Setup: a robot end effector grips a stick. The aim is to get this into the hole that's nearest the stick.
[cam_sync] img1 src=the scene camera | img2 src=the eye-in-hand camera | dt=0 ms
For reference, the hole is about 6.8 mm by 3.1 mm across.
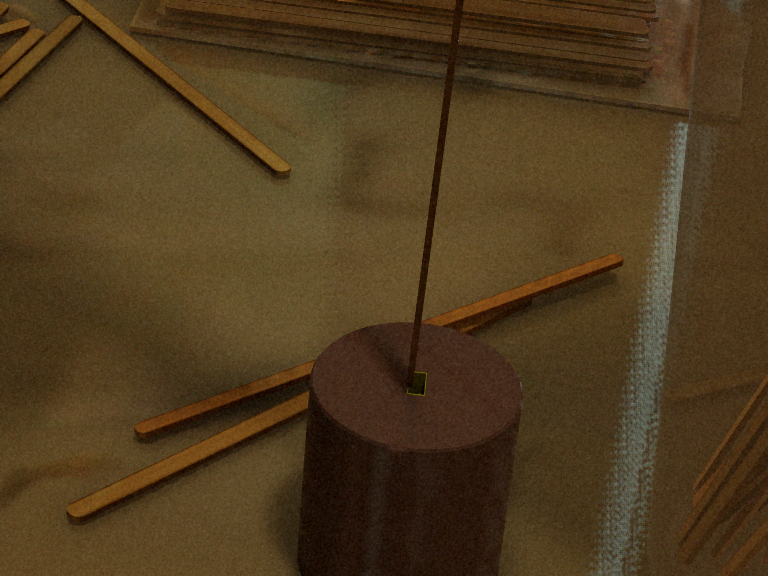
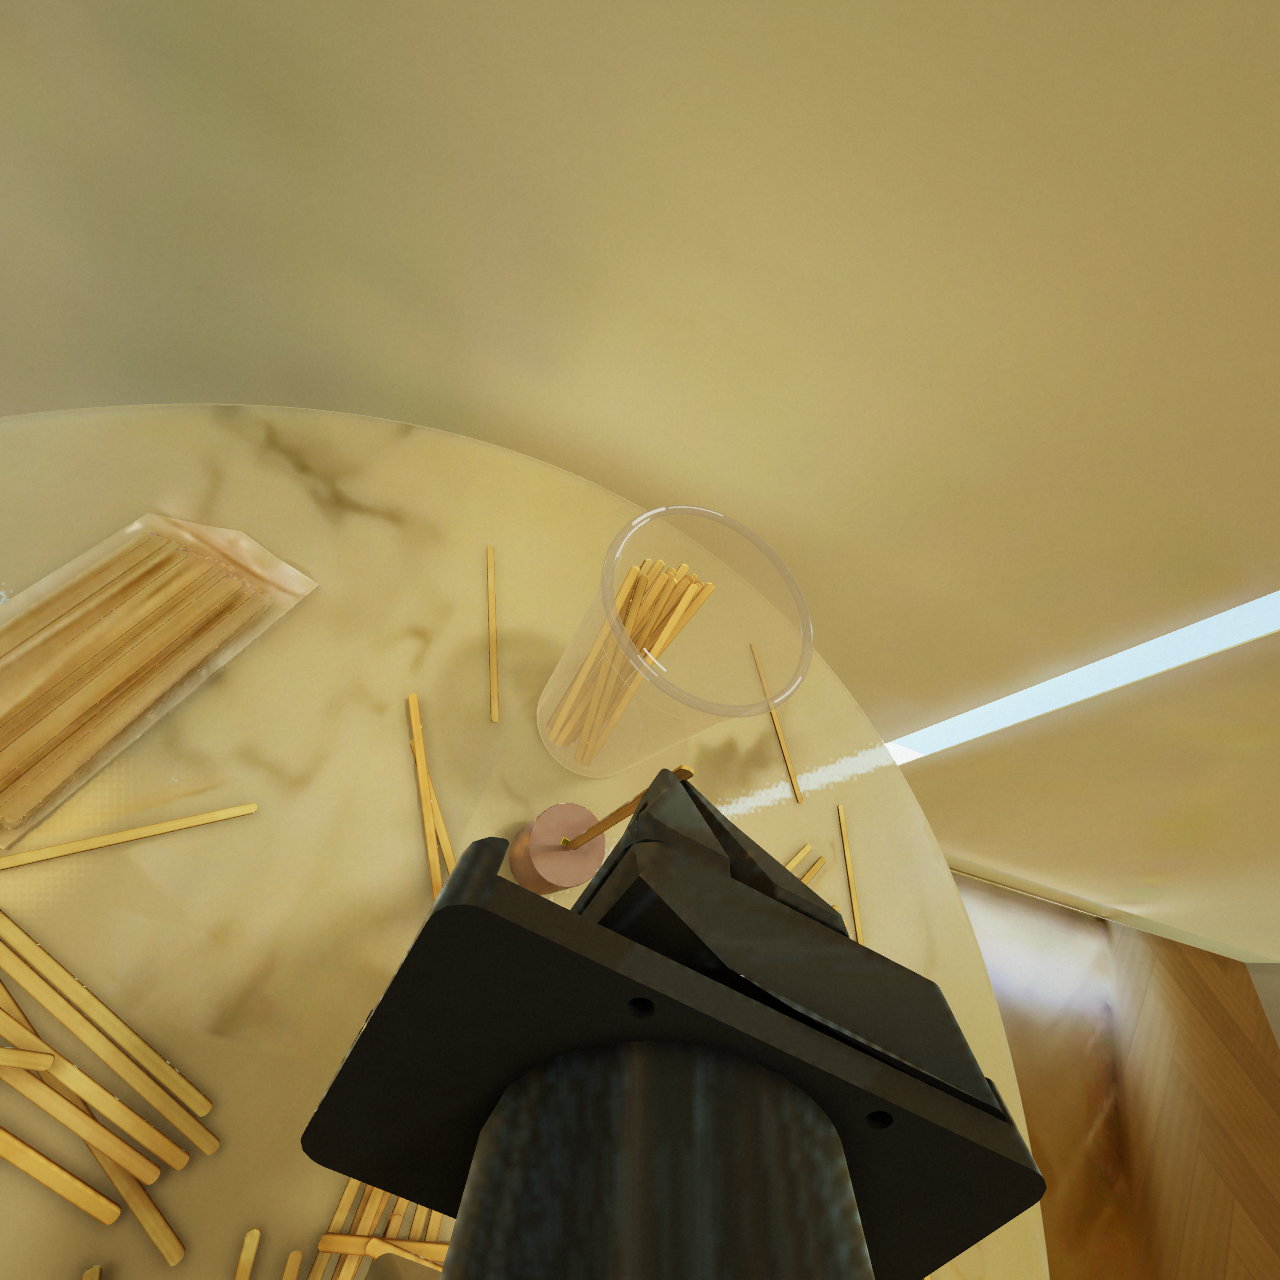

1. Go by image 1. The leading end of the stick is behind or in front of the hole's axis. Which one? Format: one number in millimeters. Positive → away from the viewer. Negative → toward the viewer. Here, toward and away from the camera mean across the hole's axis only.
-1
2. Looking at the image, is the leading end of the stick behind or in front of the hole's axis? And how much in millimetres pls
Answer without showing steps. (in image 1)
1 mm in front
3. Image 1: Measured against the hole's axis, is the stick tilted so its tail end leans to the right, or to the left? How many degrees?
1° right
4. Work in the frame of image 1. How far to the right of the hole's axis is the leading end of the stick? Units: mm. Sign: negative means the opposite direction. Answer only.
-1
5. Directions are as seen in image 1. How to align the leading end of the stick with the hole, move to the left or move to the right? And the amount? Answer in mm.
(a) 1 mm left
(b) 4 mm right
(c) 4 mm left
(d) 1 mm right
d
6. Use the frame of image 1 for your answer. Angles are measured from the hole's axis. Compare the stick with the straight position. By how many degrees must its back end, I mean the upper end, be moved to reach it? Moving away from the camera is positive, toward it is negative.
-2°
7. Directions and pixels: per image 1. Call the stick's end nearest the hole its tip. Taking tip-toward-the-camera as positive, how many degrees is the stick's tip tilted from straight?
2 degrees
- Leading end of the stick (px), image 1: (409, 385)
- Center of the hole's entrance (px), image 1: (417, 383)
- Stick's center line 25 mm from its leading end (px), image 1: (423, 274)
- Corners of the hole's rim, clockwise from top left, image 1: (410, 371), (426, 373), (424, 394), (407, 393)
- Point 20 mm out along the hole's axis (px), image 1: (426, 297)
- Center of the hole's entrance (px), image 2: (568, 843)
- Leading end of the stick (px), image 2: (569, 847)
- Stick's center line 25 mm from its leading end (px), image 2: (584, 837)
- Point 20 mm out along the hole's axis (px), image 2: (581, 837)
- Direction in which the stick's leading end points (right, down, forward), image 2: [-0.38, 0.49, 0.79]
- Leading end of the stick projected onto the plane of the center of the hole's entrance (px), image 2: (569, 847)
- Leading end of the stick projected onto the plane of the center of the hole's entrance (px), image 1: (409, 386)
